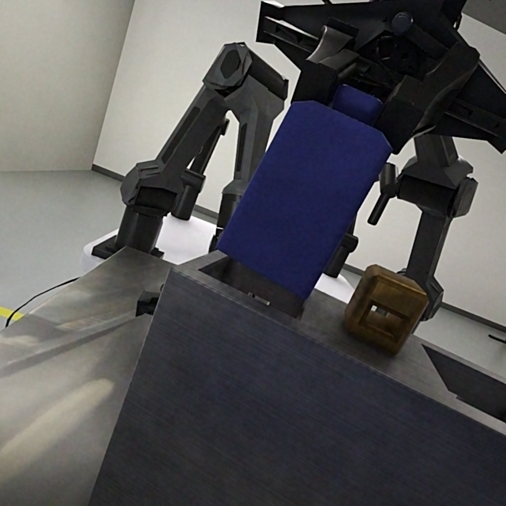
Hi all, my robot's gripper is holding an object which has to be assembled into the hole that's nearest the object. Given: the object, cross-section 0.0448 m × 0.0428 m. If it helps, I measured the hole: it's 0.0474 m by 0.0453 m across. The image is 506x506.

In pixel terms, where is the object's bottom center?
(266, 269)
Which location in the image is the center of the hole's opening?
(260, 281)
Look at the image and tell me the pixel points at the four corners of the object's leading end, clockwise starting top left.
(212, 247), (237, 247), (308, 287), (307, 301)
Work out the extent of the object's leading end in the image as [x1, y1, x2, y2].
[212, 247, 308, 301]
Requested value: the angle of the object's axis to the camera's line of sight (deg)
82.3°
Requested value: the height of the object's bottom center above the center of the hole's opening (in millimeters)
6.4 mm
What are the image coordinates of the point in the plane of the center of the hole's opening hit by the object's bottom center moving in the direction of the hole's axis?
(261, 281)
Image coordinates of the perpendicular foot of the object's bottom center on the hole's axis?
(265, 269)
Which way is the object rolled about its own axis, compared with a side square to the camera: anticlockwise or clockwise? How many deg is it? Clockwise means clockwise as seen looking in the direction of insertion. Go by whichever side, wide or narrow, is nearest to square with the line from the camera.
clockwise, 5.4°
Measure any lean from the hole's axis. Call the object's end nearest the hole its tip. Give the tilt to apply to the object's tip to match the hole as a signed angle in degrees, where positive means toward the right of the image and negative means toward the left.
+5.5°
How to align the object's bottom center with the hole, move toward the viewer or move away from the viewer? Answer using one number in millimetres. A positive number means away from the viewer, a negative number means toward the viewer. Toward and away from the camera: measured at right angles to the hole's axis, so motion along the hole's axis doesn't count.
-0.3
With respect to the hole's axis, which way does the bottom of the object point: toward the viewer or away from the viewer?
toward
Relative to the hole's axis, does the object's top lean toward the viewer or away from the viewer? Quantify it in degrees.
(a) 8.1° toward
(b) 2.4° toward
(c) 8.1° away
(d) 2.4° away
c
